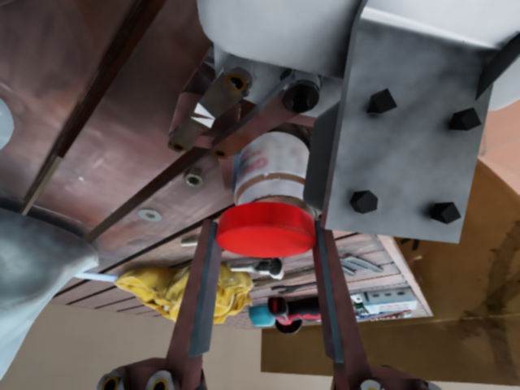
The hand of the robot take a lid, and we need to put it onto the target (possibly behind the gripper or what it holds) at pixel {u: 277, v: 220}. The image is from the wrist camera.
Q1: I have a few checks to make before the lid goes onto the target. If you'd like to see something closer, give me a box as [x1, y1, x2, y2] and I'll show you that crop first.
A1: [190, 90, 380, 280]
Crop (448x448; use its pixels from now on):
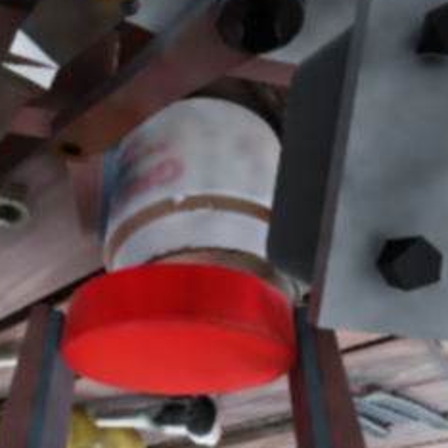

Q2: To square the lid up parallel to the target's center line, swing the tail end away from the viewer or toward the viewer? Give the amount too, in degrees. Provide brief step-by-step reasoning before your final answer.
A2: If it were straight, the lid would be seen about 59° from end-on
It's seen about 67° from end-on
Its tail end leans 67 - 59 = 8° away from the viewer, so its leading end points toward the viewer
Final answer: toward, 8°

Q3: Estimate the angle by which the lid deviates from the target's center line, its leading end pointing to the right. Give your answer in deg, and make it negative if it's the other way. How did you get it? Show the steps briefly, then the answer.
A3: Leading end at x=178, y=317
10 mm back along its center line: x=178, y=355
If it were straight, that would be at x=179, y=353
The difference has a component of 1.0 px to the left
At about 4.13 px/mm, that's 1.0 / 4.13 = 0.2 mm
Its tail end leans asin(0.2 / 10) = 1° that way, so its leading end points to the right
Final answer: 1

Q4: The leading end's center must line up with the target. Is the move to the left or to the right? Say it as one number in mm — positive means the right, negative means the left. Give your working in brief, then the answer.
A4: Leading end at x=178, y=317, target at x=205, y=307
Gap along the axis ≈ 5.5 mm
Pushed straight on, it lands at x=178, y=299
Its miss has a component of 26.9 px to the left
Scale that way ≈ 3.77 px/mm
Offset = 26.9 / 3.77 = 7.1 mm
Final answer: 7.1

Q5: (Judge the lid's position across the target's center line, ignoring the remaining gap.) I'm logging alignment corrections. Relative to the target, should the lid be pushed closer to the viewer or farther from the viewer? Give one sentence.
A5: It should be pushed farther from the viewer.
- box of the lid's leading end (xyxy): [67, 262, 291, 353]
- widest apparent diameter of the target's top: 192 px
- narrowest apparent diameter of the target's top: 103 px
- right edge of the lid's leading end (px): x=290, y=316
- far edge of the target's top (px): x=205, y=351
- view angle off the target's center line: 58°
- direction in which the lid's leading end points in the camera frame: [0.02, -0.85, 0.53]
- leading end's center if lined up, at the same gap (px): x=206, y=325
